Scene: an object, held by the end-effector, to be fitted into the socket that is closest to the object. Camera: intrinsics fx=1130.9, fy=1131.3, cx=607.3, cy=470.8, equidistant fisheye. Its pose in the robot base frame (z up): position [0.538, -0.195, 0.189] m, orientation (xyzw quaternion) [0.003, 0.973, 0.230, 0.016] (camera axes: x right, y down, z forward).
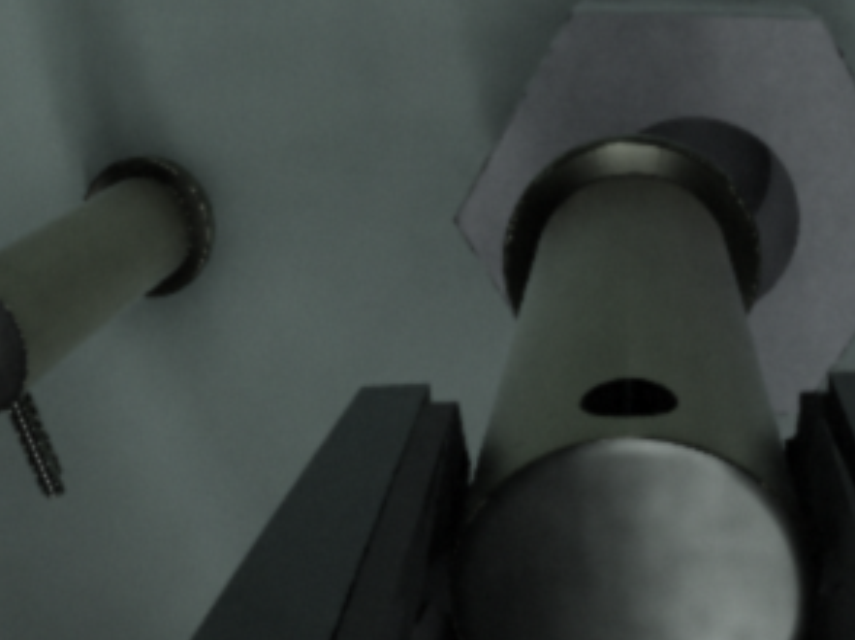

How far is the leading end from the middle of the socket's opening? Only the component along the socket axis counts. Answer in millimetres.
Can't tell exactly from nearly end-on: probably 26 to 42 mm. A side view would settle it.

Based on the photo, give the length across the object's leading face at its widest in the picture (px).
253

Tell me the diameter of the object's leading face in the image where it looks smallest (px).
241

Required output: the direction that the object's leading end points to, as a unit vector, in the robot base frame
[0.01, -0.01, -1.00]

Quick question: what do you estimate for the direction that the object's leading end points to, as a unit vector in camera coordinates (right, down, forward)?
[0.02, -0.45, 0.89]

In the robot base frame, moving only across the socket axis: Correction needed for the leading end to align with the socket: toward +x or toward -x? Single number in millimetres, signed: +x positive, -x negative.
-8

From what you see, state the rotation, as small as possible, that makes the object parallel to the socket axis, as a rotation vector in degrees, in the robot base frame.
[0, 1, 0]

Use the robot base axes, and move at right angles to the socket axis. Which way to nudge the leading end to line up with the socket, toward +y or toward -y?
+y

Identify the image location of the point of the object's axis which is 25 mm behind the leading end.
(632, 340)

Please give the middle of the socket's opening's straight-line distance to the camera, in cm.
14.9 cm

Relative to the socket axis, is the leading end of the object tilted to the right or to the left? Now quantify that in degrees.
1° left

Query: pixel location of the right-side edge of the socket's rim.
(799, 224)

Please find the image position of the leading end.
(632, 257)

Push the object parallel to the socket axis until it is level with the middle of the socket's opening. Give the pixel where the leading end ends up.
(634, 194)

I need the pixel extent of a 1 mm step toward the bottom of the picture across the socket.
7.4

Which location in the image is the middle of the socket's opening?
(693, 221)

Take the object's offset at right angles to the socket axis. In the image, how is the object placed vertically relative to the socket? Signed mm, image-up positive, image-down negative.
+4 mm

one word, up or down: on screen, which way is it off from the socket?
up

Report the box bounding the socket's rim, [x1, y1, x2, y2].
[586, 116, 799, 322]

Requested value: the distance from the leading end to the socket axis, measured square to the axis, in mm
9
